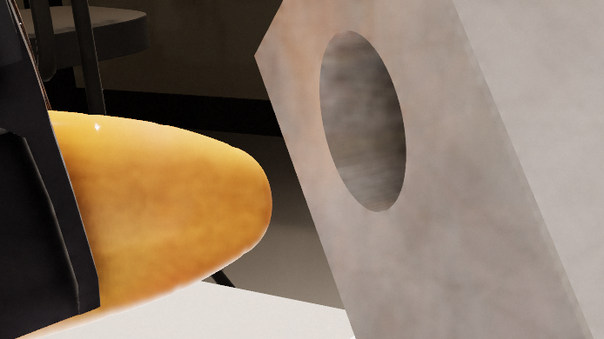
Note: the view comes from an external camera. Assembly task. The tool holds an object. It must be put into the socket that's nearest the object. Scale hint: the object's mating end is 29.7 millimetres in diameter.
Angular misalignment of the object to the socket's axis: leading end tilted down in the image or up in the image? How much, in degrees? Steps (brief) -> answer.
Leading end at x=270, y=196
20 mm back along its center line: x=149, y=209
If it were straight, that would be at x=154, y=224
The difference has a component of 14.9 px up in the image
At about 6.19 px/mm, that's 14.9 / 6.19 = 2.4 mm
Its rear end leans asin(2.4 / 20) = 7° that way, so its leading end points down in the image
So: down, 7°
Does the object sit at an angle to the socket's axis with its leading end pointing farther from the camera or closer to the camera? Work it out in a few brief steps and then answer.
If it were straight, the object would be seen about 70° from end-on
It's seen about 79° from end-on
Its rear end leans 79 - 70 = 9° farther from the camera, so its leading end points closer to the camera
So: closer
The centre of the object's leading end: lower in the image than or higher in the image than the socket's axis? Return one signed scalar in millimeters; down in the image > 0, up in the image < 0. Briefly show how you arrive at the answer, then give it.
Leading end at x=270, y=196, socket at x=360, y=122
Gap along the axis ≈ 14.9 mm
Pushed straight in, it lands at x=348, y=178
Its miss has a component of 52.4 px down in the image
Scale that way ≈ 5.83 px/mm
Offset = 52.4 / 5.83 = 9.0 mm
So: 9.0
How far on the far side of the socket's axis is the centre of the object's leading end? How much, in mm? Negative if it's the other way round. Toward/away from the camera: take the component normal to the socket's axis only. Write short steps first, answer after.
Leading end at x=270, y=196, socket at x=360, y=122
Gap along the axis ≈ 14.9 mm
Pushed straight in, it lands at x=348, y=178
Its miss has a component of 23.4 px farther from the camera
Scale that way ≈ 2.45 px/mm
Offset = 23.4 / 2.45 = 9.6 mm
So: 9.6
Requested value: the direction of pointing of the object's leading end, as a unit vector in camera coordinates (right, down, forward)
[0.94, -0.09, 0.33]
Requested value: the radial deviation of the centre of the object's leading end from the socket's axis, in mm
13.1 mm
